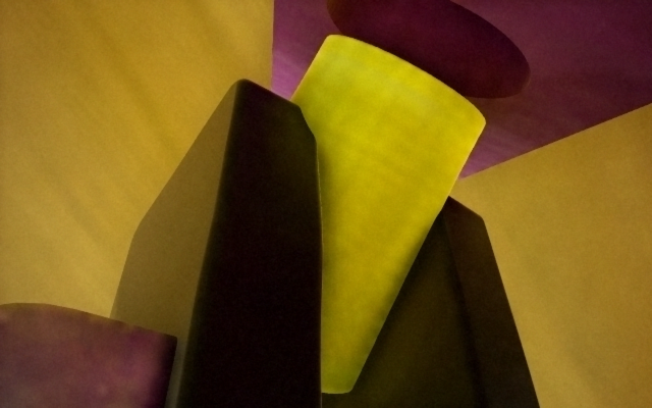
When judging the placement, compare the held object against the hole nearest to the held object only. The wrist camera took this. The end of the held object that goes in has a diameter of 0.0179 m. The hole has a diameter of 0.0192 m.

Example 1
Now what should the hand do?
Swing the held object's back end 5° right and 9° toward the camera, pivoting on its leading end. Then slide it straight in.
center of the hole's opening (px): [425, 45]
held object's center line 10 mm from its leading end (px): [350, 180]
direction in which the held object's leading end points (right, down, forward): [0.48, -0.87, -0.05]
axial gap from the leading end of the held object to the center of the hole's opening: 3.7 mm
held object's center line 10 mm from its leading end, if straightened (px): [359, 183]
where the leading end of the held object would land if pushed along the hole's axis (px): [421, 44]
